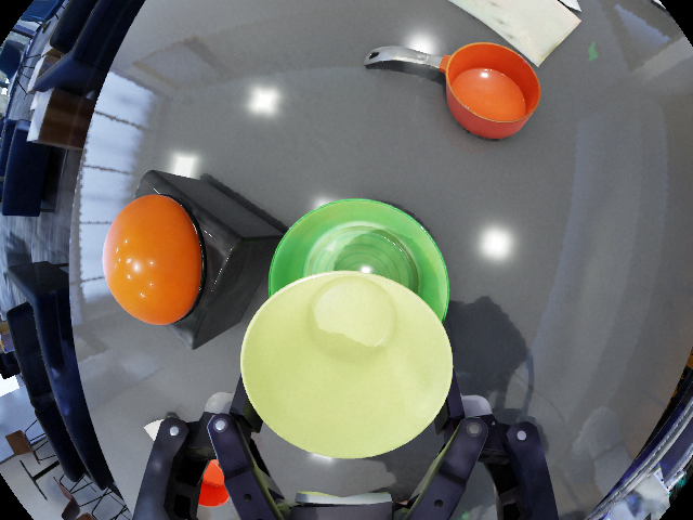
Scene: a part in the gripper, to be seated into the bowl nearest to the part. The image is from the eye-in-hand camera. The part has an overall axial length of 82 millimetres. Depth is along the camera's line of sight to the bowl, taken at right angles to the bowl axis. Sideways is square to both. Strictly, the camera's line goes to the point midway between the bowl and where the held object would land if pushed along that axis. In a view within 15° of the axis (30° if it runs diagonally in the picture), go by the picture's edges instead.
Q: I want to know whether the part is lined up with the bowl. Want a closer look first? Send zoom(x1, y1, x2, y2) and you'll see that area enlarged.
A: zoom(150, 100, 550, 500)
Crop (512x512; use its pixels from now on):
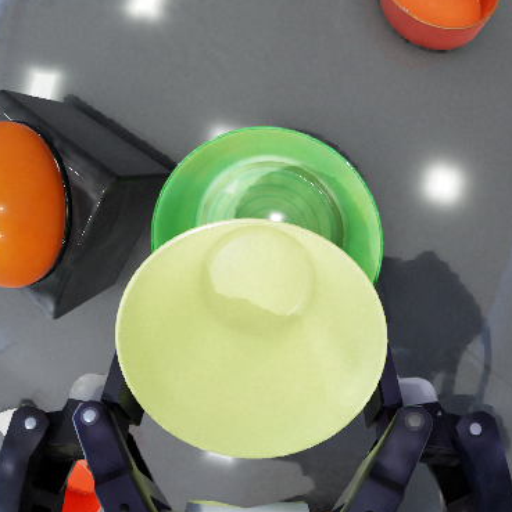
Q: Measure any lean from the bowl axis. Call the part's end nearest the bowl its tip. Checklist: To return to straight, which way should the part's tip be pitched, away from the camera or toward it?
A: The tip should be pitched 5° toward the camera.
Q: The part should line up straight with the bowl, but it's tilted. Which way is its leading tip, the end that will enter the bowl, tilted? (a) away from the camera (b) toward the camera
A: a
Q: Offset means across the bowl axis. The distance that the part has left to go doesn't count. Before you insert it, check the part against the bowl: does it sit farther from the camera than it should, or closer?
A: Farther
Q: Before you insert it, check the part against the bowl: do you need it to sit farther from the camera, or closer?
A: Closer
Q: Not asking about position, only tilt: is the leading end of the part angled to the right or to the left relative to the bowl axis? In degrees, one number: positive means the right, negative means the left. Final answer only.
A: -5
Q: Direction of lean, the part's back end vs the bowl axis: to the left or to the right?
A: right
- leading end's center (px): (257, 280)
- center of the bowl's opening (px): (262, 247)
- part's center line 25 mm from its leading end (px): (255, 295)
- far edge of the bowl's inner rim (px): (212, 336)
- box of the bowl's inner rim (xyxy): [154, 128, 380, 350]
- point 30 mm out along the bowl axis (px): (253, 262)
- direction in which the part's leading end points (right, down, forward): [0.04, -0.06, 1.00]
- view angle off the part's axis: 16°
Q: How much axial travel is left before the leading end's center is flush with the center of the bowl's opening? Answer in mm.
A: Hard to tell when looking along the axis: roughly 0 to 12 mm. A look from the side would help.
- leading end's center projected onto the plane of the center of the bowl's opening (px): (258, 277)
